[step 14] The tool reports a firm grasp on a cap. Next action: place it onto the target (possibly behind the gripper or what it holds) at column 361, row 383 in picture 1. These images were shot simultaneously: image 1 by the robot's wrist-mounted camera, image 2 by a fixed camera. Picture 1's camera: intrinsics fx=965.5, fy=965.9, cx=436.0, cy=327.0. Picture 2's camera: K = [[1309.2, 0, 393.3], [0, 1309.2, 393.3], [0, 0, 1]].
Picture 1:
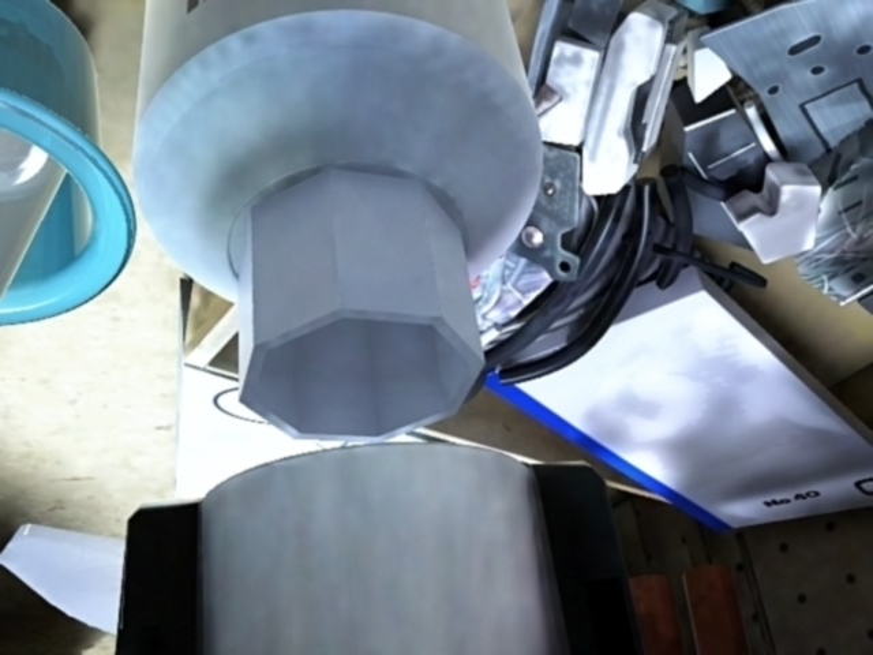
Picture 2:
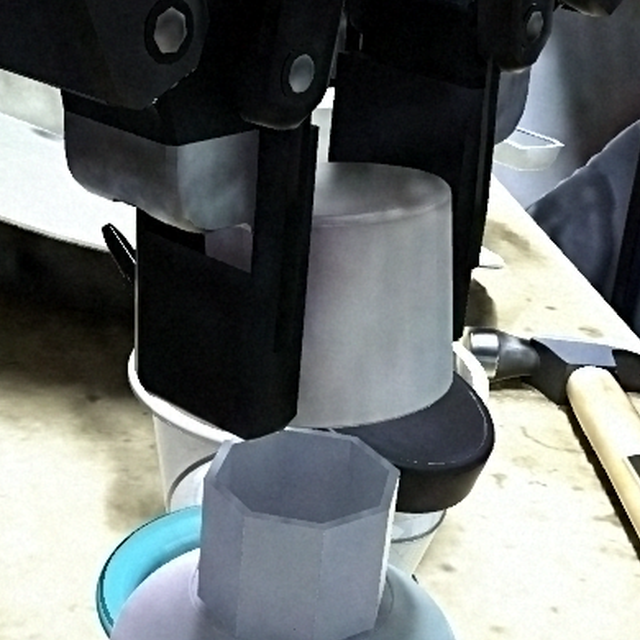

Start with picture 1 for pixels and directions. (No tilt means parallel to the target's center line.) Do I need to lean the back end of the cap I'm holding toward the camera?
Yes.
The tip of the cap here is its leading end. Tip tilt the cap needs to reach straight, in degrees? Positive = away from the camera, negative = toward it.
+10°
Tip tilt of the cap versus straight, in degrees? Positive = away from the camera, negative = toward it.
-10°
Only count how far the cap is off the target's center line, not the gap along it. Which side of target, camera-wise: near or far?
Near.
